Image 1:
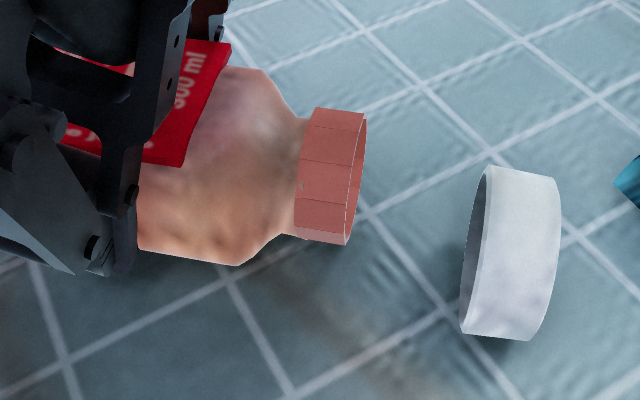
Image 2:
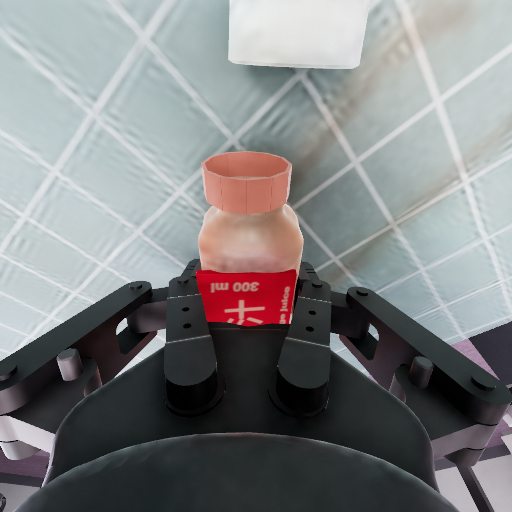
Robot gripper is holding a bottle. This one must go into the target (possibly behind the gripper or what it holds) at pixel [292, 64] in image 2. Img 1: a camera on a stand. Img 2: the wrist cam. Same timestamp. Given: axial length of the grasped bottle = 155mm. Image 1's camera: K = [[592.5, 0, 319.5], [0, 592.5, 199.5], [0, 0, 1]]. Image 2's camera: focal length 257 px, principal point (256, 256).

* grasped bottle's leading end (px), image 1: (356, 179)
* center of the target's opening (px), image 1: (472, 248)
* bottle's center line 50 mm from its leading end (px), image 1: (182, 152)
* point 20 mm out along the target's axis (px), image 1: (392, 235)
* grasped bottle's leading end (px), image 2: (246, 163)
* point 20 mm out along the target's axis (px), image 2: (286, 130)
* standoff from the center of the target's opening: 32.0 mm
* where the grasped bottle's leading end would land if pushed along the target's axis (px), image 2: (247, 63)
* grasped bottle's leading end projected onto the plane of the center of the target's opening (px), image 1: (477, 196)

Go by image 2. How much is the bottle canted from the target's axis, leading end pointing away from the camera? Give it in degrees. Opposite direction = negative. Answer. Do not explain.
1

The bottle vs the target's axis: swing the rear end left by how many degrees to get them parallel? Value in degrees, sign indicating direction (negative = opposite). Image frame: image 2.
0

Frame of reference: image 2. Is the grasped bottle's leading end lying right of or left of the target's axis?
left

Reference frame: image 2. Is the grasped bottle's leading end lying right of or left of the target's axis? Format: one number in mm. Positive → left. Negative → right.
14.8

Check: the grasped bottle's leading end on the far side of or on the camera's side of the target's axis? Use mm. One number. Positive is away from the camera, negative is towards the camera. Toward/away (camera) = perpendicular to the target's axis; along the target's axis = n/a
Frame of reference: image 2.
-2.7

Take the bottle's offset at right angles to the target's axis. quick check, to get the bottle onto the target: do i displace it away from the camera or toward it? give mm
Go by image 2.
away from the camera, 2.7 mm
